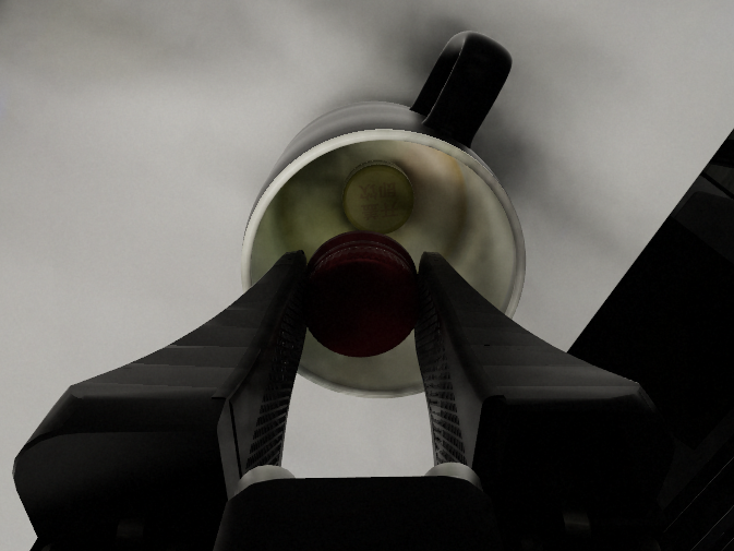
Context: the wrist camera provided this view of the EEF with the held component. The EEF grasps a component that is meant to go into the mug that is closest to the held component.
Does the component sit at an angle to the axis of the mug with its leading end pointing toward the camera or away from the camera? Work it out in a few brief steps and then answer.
If it were straight, the component would be seen about 23° from end-on
It's seen about 28° from end-on
Its tail end leans 28 - 23 = 5° away from the camera, so its leading end points toward the camera
So: Toward
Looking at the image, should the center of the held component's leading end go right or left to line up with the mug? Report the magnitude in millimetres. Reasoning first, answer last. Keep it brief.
Leading end at (361, 283), mug at (386, 274)
Gap along the axis ≈ 5.1 mm
Pushed straight in, it lands at (361, 275)
Its miss has a component of 25.2 px left
Scale that way ≈ 3.56 px/mm
Offset = 25.2 / 3.56 = 7.1 mm
So: Right, 7.1 mm
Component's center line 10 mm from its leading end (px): (361, 302)
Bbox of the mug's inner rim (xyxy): [250, 139, 518, 392]
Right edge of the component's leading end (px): (417, 277)
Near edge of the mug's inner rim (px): (375, 139)
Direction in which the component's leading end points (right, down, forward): [-0.06, -0.32, 0.95]
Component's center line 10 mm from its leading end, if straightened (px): (361, 299)
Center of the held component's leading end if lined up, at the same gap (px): (387, 282)
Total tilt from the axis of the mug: 5°
